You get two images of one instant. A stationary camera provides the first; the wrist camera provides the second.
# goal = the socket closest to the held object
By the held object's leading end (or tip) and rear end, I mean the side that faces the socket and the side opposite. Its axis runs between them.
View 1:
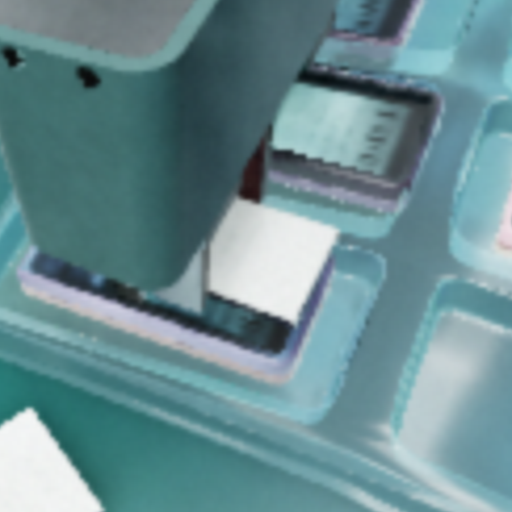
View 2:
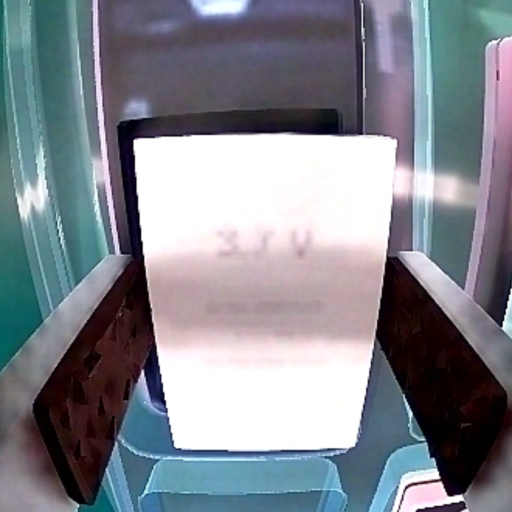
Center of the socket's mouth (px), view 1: (207, 273)
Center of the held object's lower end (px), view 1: (222, 249)
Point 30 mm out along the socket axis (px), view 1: (206, 225)
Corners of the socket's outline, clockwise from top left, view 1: (144, 202), (324, 254), (281, 355), (95, 290)
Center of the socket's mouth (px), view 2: (235, 281)
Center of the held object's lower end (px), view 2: (265, 313)
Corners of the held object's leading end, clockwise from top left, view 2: (141, 136), (388, 136), (351, 433), (177, 434)
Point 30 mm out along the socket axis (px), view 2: (217, 365)
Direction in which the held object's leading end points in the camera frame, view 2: [-0.01, -0.41, 0.91]
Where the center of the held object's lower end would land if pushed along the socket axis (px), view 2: (266, 294)
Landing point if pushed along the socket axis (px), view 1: (222, 262)
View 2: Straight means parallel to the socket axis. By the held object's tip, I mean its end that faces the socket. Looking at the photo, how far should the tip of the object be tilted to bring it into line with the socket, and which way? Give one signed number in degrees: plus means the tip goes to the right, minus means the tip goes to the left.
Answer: 2.1°
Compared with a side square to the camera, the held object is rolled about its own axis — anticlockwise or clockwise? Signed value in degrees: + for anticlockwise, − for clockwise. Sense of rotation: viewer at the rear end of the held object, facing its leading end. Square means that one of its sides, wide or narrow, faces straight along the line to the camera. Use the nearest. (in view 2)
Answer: -1.3
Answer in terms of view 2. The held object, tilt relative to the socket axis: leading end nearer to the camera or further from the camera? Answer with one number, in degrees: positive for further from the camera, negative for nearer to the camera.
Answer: -0.7
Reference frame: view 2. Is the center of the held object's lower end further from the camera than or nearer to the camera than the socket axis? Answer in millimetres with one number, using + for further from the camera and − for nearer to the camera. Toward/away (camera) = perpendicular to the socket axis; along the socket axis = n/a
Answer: 2.1
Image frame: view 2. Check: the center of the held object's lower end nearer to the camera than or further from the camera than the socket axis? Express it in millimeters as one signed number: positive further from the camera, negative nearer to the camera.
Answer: 2.1
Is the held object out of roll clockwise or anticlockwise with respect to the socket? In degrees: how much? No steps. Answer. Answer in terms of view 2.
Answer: Clockwise, 2.0°
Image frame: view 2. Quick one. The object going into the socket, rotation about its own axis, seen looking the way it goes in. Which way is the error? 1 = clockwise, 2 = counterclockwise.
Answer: 1
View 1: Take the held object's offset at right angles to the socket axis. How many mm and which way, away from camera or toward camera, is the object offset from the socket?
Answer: 4.5 mm away from the camera.
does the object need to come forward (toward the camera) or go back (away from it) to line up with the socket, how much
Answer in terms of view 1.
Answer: forward, 4.5 mm
